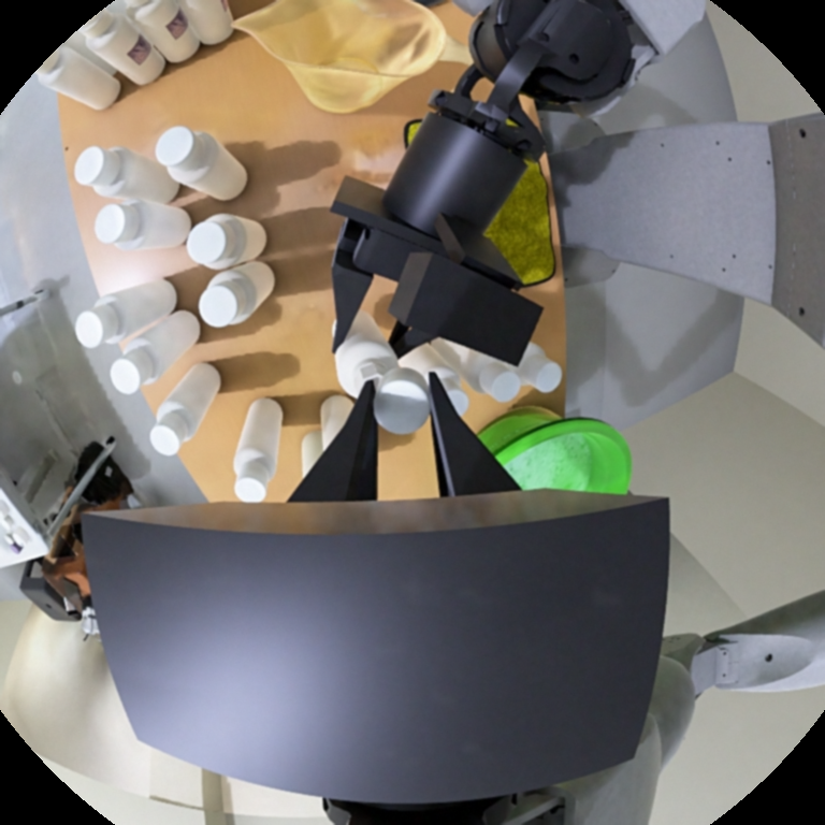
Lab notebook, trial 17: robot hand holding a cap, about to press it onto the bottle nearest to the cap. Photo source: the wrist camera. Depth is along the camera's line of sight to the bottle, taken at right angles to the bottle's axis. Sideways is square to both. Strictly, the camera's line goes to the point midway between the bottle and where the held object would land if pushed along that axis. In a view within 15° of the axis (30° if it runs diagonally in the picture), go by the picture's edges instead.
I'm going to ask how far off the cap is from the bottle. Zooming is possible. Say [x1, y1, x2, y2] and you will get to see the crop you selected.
[330, 320, 460, 450]
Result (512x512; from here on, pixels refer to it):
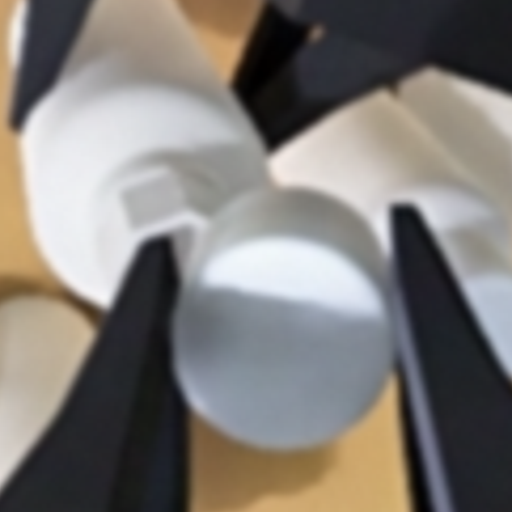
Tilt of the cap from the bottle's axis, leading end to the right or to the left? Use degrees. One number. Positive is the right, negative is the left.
11
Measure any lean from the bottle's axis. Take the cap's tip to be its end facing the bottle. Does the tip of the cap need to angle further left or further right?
Further left
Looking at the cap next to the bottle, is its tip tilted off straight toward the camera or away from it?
Its tip is tilted off away from the camera.
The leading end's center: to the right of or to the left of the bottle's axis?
right
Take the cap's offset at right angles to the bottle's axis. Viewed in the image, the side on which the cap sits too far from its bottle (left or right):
Right
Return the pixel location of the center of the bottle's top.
[184, 284]
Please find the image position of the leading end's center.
[289, 283]
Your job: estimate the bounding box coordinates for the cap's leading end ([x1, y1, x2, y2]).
[187, 184, 391, 378]
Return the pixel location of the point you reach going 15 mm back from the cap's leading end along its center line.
[285, 324]
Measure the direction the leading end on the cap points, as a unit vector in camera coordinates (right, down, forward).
[0.00, -0.37, 0.93]
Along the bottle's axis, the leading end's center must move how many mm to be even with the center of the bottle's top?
9.2 mm
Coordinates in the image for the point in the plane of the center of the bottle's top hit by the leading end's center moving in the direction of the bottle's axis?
[273, 254]
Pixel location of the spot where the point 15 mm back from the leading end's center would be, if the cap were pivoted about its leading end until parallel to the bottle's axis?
[318, 337]
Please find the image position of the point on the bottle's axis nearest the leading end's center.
[195, 315]
